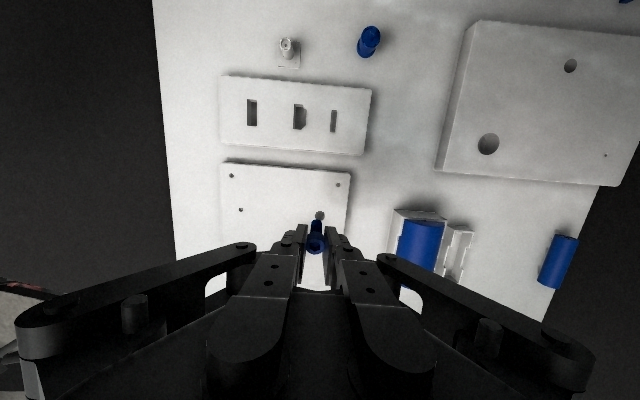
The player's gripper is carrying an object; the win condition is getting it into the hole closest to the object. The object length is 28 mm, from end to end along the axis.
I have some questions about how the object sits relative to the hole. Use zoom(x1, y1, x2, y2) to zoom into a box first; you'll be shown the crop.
zoom(260, 160, 360, 260)
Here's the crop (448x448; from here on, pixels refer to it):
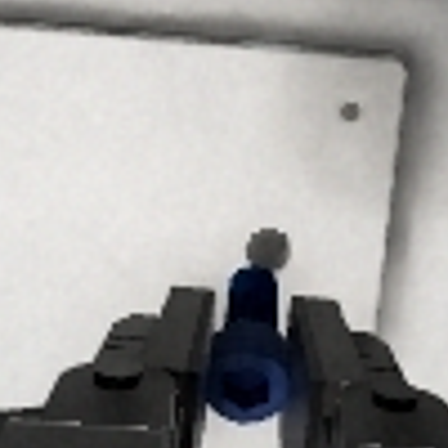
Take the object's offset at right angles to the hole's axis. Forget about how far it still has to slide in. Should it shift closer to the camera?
No
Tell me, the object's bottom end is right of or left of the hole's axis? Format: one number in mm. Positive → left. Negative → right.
2.7
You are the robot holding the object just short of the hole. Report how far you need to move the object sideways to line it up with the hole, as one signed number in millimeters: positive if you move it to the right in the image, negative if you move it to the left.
+2.7 mm
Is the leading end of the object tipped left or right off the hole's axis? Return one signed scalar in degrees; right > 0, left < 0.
1
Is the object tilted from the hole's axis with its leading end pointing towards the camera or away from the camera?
Towards
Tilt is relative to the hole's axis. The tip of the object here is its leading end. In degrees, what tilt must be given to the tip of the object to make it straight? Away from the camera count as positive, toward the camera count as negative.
+11°
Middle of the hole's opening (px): [268, 250]
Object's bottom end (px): [253, 284]
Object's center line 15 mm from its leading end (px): [250, 335]
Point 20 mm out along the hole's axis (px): [269, 287]
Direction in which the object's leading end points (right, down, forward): [0.02, -0.42, 0.91]
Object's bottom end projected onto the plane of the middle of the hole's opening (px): [255, 237]
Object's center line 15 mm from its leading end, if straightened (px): [252, 319]
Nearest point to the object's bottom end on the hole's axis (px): [269, 299]
